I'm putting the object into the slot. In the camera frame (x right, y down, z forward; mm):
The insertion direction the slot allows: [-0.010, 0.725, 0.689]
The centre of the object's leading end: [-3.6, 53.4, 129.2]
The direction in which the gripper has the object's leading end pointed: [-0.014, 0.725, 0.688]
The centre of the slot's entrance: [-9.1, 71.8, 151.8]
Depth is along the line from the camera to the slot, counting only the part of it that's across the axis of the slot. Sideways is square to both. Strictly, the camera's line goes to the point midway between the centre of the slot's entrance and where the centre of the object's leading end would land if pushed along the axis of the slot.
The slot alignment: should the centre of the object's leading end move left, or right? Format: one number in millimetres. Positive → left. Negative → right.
4.9
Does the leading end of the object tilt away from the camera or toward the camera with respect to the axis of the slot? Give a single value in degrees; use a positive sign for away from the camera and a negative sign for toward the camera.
0
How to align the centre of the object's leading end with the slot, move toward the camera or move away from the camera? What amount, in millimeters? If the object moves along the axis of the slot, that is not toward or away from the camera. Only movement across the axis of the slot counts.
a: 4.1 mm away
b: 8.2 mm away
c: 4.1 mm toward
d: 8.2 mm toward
a
